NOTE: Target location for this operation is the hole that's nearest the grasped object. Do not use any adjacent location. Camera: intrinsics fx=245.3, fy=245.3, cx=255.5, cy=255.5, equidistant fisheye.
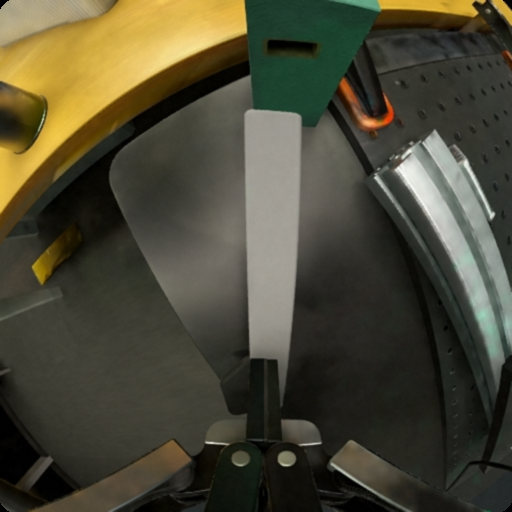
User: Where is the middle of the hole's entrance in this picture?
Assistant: x=291, y=48

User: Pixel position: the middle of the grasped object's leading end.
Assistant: x=272, y=111

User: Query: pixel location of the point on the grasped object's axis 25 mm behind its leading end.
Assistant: x=271, y=193

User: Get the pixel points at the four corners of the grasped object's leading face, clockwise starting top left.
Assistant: x=244, y=108, x=300, y=109, x=297, y=114, x=246, y=114

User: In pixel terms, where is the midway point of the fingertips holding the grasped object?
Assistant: x=262, y=374

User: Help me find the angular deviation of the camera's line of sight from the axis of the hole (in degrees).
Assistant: 48

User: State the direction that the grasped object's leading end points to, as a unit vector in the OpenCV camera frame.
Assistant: [0.00, -0.93, -0.37]

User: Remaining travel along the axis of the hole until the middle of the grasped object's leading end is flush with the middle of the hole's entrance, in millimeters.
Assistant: 32.0 mm

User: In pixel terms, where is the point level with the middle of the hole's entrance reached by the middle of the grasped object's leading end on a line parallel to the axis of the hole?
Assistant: x=271, y=36

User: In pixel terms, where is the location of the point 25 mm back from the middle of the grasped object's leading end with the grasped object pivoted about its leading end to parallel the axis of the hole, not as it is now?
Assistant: x=271, y=193

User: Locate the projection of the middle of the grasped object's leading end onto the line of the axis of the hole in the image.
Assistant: x=294, y=121

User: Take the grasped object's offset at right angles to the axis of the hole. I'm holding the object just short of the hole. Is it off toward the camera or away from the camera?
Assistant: It's off toward the camera.

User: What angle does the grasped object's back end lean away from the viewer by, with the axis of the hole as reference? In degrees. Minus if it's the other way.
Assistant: 15

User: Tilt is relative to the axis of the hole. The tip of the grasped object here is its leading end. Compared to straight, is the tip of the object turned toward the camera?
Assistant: Yes

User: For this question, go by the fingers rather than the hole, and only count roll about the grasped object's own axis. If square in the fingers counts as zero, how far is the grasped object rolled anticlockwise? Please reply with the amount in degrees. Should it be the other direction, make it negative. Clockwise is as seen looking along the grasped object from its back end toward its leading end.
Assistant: 3

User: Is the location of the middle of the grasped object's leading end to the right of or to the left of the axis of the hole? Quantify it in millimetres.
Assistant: 6.7 mm left

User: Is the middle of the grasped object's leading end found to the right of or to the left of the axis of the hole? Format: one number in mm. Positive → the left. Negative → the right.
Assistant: 6.7

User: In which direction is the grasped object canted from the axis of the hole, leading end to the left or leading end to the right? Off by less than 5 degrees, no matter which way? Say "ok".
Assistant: ok
